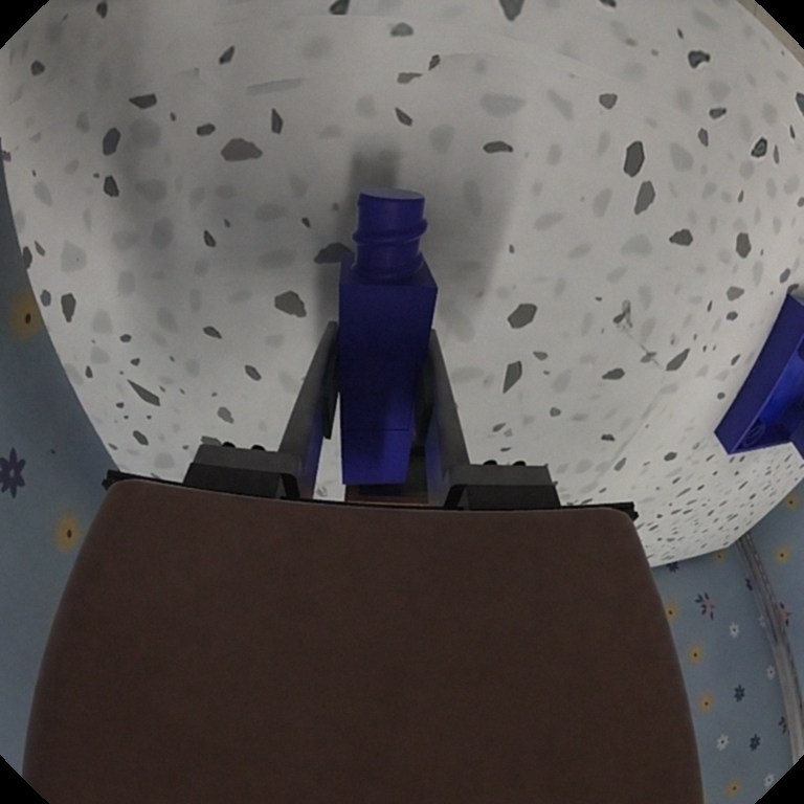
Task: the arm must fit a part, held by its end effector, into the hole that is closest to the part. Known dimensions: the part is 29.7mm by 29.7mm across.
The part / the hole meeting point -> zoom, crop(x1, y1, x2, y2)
crop(190, 210, 540, 560)
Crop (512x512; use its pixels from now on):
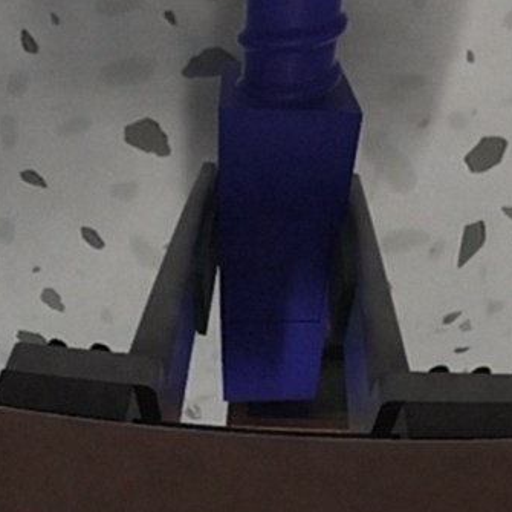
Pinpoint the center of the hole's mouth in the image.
[307, 371]
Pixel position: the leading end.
[266, 365]
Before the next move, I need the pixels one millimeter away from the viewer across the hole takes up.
2.3
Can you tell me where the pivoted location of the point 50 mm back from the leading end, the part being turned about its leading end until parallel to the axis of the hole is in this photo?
[273, 252]
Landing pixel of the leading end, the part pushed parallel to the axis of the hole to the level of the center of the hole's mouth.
[266, 368]
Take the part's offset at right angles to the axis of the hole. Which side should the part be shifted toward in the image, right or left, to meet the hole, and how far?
Right, 14 mm
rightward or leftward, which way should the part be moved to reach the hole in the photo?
rightward
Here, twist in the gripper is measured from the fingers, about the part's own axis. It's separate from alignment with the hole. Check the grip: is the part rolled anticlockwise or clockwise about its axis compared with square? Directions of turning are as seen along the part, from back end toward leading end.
Anticlockwise
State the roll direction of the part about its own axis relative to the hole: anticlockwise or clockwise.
Anticlockwise
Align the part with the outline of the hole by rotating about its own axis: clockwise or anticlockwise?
Clockwise
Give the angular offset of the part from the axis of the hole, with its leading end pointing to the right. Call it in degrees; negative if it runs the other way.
0
